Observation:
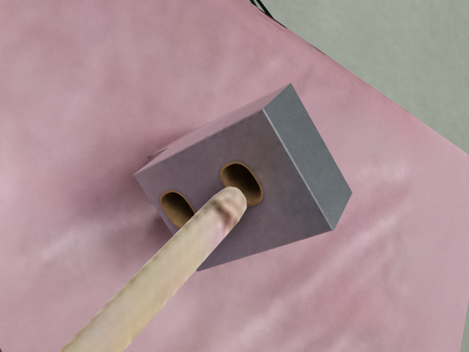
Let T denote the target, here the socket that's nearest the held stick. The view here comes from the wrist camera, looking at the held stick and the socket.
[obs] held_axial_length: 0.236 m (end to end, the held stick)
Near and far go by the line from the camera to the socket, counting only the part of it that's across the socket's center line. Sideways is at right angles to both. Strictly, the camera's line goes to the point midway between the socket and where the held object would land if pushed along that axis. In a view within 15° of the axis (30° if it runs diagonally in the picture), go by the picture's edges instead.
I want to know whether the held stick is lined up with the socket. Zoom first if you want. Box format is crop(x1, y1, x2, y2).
crop(140, 120, 310, 290)
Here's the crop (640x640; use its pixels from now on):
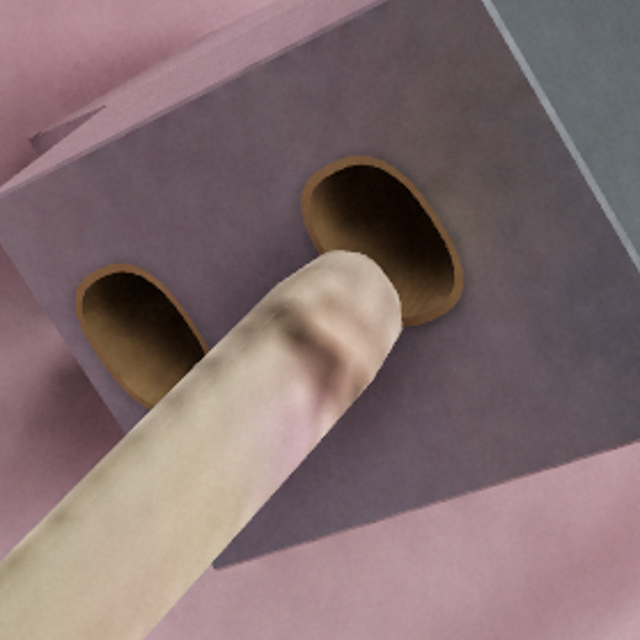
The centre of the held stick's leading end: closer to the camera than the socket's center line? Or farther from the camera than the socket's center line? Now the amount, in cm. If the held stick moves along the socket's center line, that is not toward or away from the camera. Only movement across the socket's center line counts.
0.34 cm farther
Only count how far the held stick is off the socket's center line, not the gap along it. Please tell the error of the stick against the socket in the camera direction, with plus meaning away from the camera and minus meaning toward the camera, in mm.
+3.4 mm
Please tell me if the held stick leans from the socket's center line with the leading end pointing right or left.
right
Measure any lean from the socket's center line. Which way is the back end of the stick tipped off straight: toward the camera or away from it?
The back end is tipped away from the camera.
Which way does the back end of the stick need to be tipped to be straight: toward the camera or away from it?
The back end needs to be tipped toward the camera.
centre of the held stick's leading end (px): (371, 282)
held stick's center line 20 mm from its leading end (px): (266, 394)
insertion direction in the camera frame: [0.41, -0.44, 0.80]
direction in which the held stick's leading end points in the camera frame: [0.56, -0.57, 0.61]
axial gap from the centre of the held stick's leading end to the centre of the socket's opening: 0.24 cm
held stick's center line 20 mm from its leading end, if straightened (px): (292, 374)
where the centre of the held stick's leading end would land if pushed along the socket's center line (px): (380, 272)
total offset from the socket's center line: 0.40 cm
